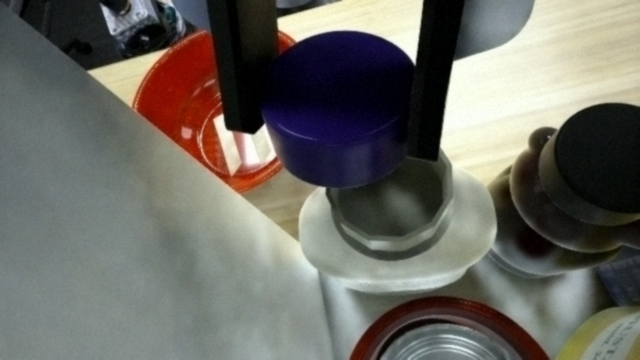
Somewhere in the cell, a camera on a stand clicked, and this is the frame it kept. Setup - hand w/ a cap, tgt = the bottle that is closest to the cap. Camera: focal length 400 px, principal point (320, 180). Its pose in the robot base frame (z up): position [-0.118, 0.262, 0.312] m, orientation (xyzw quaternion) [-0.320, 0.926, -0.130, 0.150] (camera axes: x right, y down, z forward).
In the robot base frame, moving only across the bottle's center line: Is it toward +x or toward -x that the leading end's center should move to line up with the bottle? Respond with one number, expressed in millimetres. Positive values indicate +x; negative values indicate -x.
-18
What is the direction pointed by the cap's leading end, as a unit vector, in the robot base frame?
[-0.10, 0.22, -0.97]
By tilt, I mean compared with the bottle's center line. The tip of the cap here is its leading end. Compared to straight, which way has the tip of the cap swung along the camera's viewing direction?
Toward the camera
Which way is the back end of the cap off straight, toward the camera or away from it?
Away from the camera, by 12.5°.
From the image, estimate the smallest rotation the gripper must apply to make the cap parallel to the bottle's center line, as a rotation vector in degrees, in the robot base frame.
[-13, -6, 0]
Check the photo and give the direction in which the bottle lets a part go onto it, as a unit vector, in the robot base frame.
[0.00, 0.00, -1.00]
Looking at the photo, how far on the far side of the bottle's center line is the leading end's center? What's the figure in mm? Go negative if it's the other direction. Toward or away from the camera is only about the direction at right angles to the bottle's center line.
16
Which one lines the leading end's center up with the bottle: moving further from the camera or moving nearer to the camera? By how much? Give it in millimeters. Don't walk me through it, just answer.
16 mm nearer
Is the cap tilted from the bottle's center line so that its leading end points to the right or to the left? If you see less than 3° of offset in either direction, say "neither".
Left
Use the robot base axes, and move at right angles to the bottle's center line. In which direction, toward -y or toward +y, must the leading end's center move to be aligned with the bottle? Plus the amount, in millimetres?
3 mm +y
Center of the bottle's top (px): (387, 179)
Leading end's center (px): (342, 127)
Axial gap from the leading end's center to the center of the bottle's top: 8 mm
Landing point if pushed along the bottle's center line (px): (345, 138)
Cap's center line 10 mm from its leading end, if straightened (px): (336, 109)
